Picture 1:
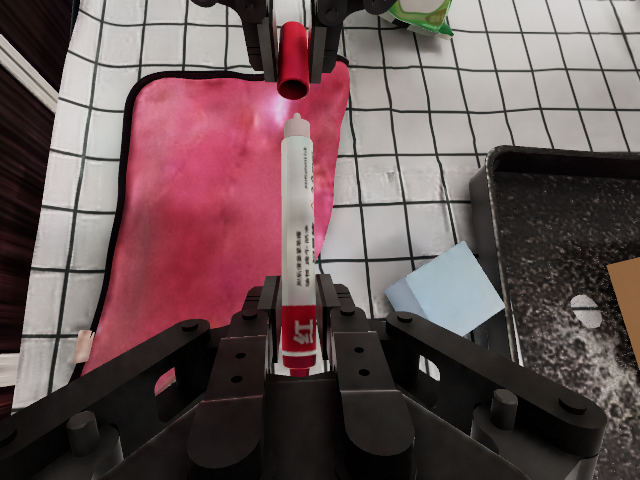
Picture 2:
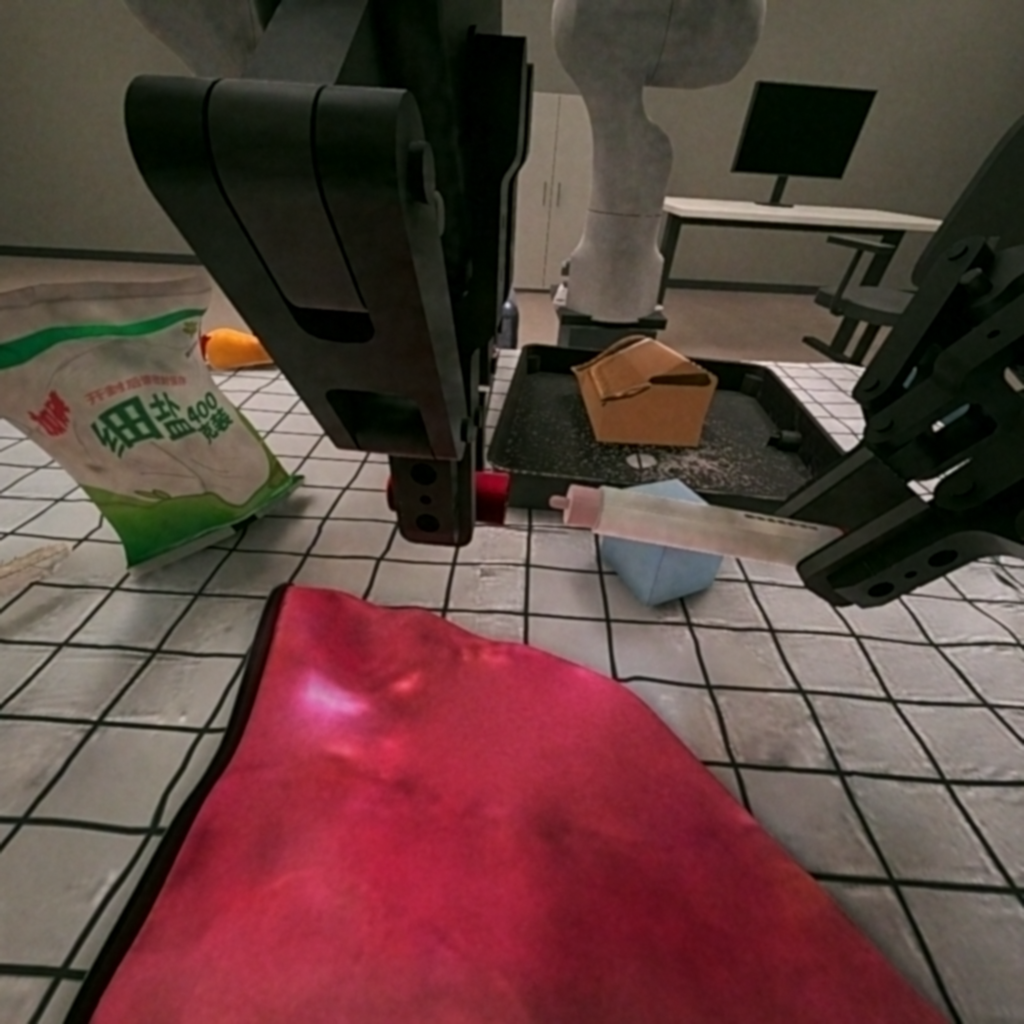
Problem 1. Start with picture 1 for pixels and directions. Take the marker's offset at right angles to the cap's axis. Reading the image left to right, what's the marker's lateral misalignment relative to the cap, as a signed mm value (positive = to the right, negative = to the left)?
+2 mm

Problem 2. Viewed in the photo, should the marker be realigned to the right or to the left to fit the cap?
Left

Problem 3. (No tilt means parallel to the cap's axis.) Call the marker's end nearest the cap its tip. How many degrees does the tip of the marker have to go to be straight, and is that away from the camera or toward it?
6°, away from the camera

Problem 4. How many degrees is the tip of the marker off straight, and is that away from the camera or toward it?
6°, toward the camera

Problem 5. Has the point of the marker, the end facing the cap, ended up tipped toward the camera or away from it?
Toward the camera
